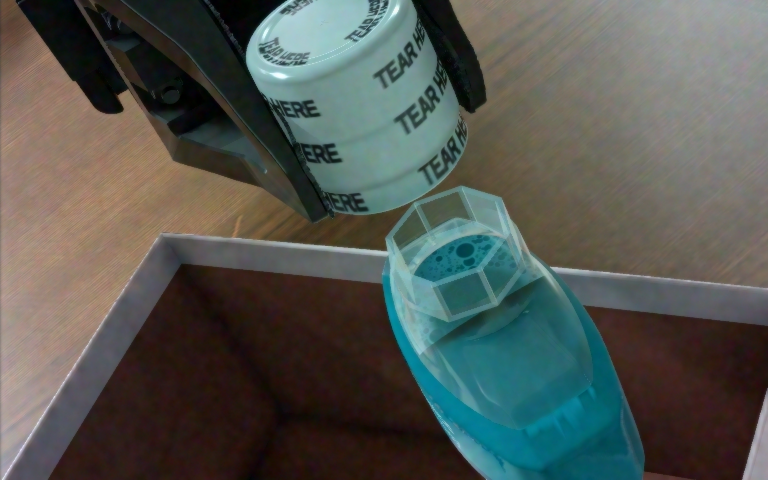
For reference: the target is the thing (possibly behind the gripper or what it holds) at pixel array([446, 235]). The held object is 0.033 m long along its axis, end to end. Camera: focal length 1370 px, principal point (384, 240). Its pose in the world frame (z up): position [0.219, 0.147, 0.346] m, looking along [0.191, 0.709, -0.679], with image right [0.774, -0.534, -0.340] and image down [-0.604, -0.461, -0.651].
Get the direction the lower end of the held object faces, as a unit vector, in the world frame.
[-0.03, -0.10, -0.99]
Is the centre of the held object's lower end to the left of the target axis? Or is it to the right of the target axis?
left
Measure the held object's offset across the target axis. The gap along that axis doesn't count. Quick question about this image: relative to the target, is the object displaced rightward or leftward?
It's displaced leftward.
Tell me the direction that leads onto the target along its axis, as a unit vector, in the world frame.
[0.00, 0.00, -1.00]
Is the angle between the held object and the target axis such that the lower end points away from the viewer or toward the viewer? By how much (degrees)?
toward, 6°
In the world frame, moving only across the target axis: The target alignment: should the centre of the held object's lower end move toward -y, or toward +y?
-y
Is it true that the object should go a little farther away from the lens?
No
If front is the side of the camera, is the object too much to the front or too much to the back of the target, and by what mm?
Too much to the back, 2.9 mm.
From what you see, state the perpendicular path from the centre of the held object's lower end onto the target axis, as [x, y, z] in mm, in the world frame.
[2.4, -3.8, 0.0]
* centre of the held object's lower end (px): (390, 160)
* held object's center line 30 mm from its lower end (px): (329, 33)
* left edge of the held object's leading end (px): (315, 197)
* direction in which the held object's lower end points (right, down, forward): [0.36, 0.71, 0.60]
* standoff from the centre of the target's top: 21.1 mm
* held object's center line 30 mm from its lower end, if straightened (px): (332, 41)
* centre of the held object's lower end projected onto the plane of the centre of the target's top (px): (426, 233)
